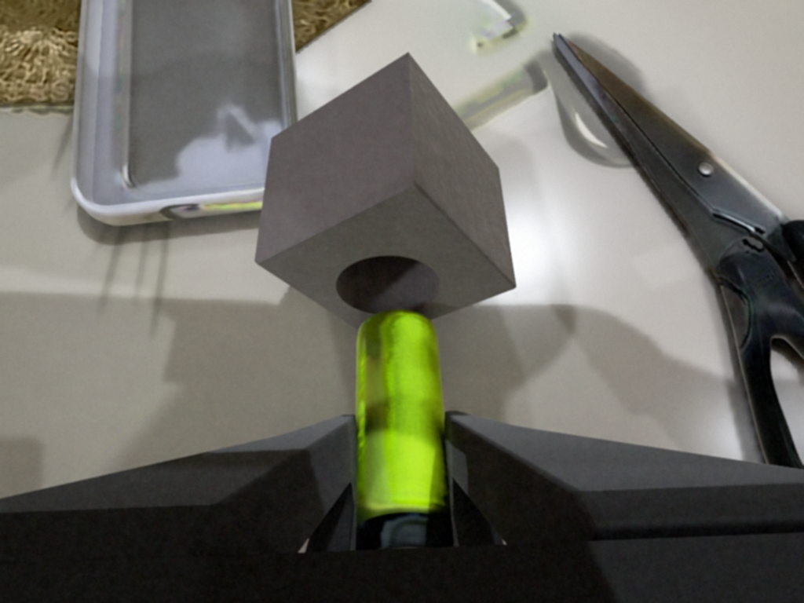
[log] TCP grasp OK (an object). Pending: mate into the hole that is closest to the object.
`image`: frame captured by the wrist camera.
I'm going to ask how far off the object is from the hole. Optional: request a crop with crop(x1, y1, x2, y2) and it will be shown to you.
crop(110, 183, 530, 603)
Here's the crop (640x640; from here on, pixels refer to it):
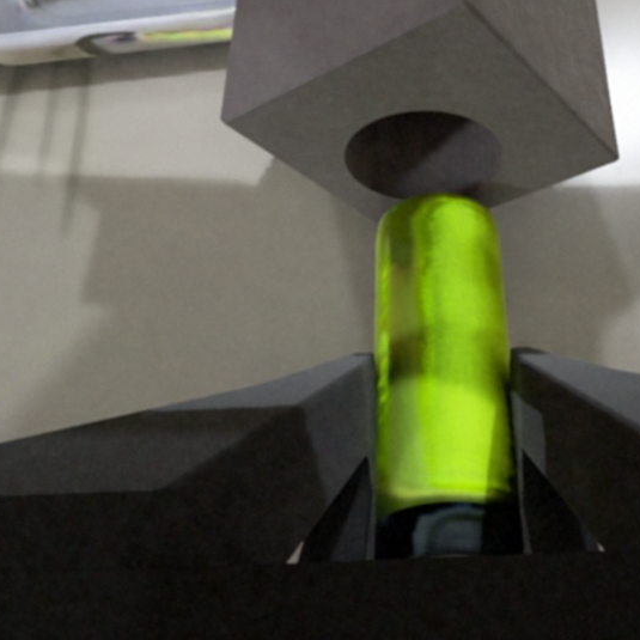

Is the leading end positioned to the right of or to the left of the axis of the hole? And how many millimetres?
right, 1.7 mm

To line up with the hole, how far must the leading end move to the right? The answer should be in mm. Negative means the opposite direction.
-1.7
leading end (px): (437, 225)

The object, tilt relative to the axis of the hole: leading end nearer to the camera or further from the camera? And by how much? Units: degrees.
further, 6°

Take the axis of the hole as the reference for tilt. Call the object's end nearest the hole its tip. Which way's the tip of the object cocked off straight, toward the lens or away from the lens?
Away
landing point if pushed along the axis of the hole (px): (436, 197)
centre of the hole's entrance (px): (423, 159)

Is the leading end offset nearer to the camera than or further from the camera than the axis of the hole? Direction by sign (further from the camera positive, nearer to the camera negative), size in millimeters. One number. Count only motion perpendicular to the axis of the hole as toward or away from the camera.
10.0
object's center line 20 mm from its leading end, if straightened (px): (440, 357)
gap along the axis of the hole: 4.7 mm

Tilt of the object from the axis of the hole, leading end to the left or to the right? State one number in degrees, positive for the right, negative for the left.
-1
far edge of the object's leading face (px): (437, 259)
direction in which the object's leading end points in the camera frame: [-0.03, -0.77, 0.63]
